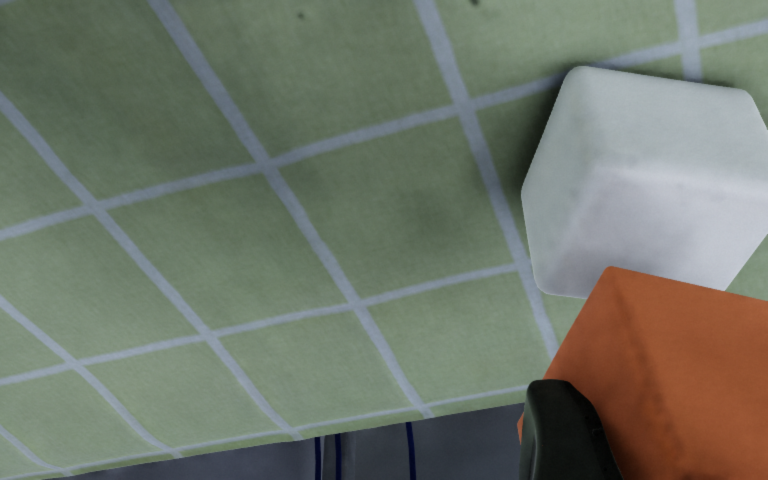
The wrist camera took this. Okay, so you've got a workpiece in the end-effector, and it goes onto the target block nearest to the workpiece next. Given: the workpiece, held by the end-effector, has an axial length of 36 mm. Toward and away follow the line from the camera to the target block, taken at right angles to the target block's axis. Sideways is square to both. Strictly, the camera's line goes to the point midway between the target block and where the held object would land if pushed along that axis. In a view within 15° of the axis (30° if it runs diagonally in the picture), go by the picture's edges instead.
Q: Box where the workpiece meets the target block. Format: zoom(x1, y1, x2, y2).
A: zoom(298, 10, 768, 480)
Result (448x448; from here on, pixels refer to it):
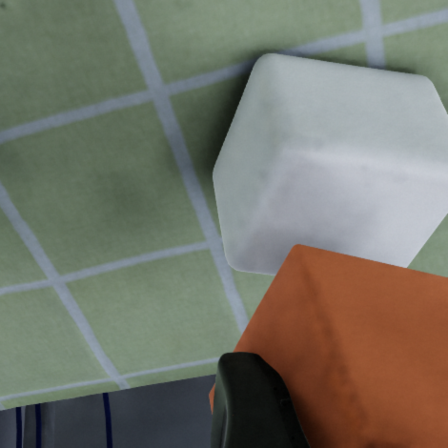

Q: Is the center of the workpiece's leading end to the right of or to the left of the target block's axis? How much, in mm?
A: 4.6 mm left

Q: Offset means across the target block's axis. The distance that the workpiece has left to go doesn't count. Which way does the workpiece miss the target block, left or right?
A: left

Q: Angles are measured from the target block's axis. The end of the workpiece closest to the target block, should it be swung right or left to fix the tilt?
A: It should be swung right.

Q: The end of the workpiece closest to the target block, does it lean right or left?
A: It leans left.

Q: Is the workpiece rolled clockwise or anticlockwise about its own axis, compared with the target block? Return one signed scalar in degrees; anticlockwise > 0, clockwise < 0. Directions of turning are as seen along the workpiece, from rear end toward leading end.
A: -6

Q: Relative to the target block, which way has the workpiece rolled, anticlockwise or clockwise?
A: Clockwise

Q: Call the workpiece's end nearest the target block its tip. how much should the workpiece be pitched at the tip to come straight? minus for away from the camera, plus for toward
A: +9°

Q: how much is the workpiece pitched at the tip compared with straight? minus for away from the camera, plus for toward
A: -9°

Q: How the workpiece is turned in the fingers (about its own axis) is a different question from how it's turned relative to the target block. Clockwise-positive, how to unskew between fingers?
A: -16°

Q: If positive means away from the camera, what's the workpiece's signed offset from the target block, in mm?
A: +5.3 mm

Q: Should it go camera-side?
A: Yes.

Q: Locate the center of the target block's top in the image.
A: (344, 229)

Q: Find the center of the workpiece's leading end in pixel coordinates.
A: (345, 342)

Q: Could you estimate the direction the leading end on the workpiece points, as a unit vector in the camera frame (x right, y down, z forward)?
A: [-0.01, -0.61, 0.80]

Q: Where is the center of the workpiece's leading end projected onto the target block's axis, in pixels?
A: (370, 319)

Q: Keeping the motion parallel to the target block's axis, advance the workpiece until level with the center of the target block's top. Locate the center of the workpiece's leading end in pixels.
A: (322, 254)

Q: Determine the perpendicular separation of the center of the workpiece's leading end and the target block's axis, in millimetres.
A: 7.0
